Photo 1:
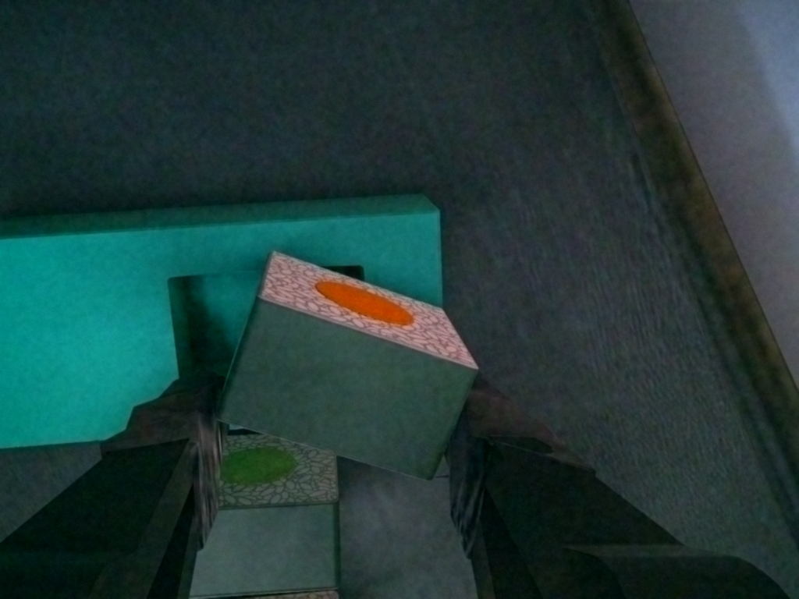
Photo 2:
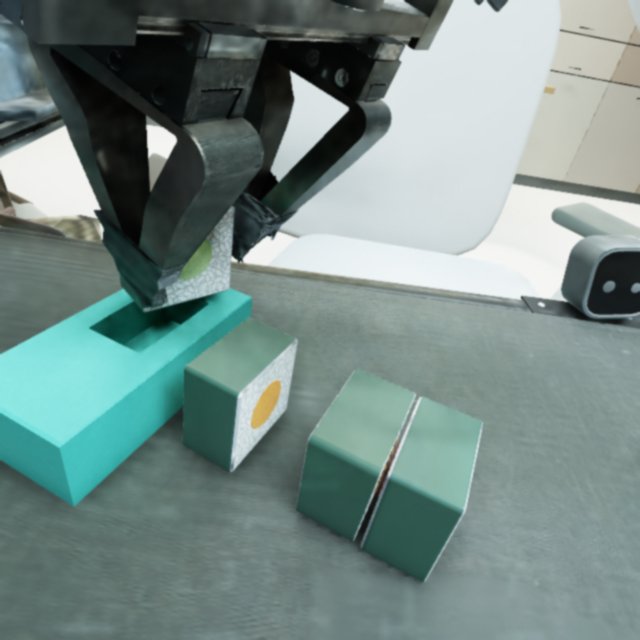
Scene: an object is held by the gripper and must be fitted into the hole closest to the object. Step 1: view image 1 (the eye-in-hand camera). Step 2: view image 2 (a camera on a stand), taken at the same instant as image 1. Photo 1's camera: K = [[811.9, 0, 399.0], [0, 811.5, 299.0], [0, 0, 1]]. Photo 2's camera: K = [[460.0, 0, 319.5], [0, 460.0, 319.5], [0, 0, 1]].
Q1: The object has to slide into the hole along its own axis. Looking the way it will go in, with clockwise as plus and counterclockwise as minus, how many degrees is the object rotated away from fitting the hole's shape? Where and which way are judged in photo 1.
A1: +23°

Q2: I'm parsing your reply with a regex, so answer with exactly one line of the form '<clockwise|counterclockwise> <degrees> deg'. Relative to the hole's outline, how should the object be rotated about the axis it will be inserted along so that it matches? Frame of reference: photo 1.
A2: counterclockwise 23 deg

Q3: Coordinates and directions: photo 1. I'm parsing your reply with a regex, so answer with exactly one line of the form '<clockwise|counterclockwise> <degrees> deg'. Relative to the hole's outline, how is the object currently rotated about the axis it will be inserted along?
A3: clockwise 23 deg

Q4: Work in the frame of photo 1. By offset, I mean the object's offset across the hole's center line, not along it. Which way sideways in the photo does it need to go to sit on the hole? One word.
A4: left

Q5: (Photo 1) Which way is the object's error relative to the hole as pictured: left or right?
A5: Right

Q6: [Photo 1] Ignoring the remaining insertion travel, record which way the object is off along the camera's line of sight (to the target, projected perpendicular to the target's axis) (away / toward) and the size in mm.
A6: Toward, 1.8 mm

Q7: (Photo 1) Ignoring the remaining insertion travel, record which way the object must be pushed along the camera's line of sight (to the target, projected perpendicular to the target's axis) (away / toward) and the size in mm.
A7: Away, 1.8 mm

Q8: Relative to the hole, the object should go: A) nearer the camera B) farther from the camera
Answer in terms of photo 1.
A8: B
